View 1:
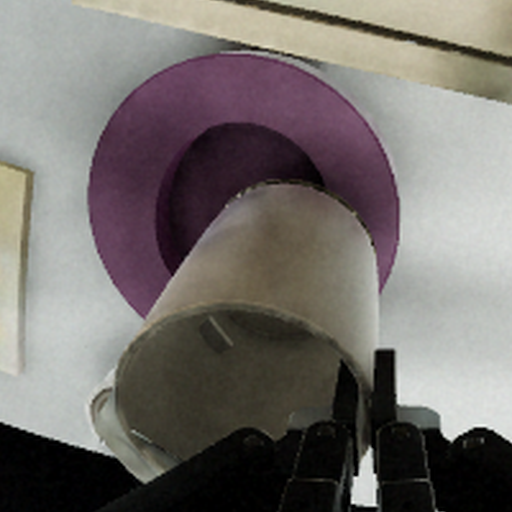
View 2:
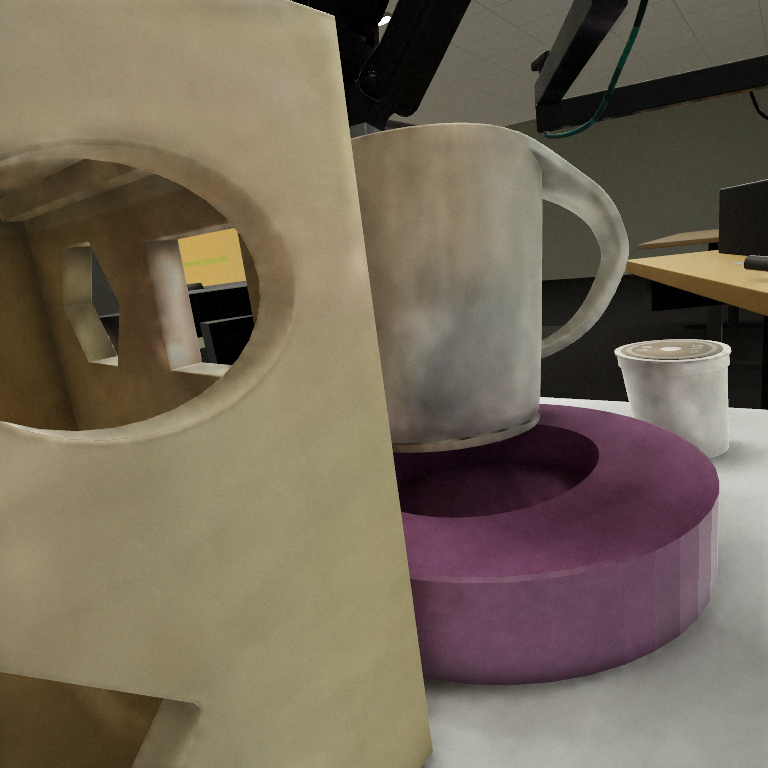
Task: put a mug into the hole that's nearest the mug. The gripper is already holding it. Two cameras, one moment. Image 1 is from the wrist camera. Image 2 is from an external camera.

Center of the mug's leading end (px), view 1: (284, 267)
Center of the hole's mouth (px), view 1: (234, 218)
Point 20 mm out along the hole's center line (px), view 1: (223, 231)
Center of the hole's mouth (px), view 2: (480, 461)
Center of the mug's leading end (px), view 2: (441, 425)
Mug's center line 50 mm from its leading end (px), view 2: (433, 299)
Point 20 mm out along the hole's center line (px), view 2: (475, 406)
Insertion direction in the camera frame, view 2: [0.12, 0.97, 0.23]
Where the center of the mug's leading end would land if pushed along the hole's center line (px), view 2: (442, 438)
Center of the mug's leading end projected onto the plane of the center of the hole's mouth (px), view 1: (286, 263)
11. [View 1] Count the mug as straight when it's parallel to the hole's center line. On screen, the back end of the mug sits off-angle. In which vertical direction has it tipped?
Down
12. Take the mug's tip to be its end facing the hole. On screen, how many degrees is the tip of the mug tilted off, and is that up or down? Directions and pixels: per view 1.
5°, up
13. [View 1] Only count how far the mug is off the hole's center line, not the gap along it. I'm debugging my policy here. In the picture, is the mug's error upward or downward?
Downward
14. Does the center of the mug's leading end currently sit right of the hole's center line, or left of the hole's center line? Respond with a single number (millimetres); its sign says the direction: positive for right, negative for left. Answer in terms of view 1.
23
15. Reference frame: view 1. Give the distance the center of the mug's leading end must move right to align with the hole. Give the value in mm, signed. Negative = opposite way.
-23
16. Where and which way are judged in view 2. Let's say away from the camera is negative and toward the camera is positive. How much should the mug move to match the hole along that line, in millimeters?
+27 mm
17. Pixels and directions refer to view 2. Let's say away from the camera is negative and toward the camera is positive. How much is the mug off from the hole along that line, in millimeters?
-27 mm
